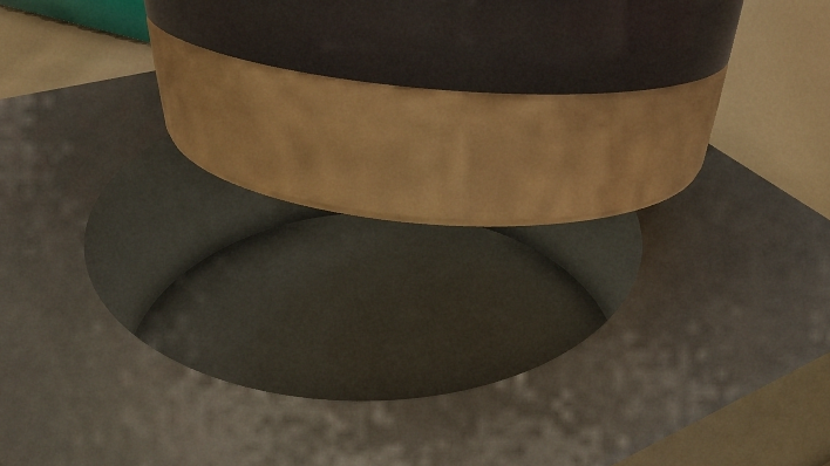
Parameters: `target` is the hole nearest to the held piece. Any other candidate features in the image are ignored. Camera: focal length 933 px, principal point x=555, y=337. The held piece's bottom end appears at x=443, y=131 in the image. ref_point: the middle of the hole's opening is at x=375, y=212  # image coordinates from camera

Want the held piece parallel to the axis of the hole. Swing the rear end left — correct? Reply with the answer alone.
yes
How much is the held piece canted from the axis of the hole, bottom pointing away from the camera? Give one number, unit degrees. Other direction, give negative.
-12
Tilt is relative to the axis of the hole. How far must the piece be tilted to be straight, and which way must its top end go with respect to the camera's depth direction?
12 degrees, top end toward the camera
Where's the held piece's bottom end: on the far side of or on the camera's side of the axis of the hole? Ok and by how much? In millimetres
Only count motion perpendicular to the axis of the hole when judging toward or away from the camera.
far side, 3.3 mm
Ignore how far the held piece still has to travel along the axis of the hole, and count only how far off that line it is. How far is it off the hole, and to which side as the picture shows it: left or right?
9.9 mm to the right
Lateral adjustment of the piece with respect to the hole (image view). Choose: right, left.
Left
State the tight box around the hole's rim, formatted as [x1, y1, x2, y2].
[84, 90, 642, 400]
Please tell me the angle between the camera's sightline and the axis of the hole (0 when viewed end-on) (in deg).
57 degrees
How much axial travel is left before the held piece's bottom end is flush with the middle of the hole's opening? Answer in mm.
11.6 mm
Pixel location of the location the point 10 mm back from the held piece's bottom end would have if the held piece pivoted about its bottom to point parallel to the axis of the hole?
x=444, y=64
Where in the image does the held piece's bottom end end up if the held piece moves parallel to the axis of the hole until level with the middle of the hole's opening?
x=442, y=200
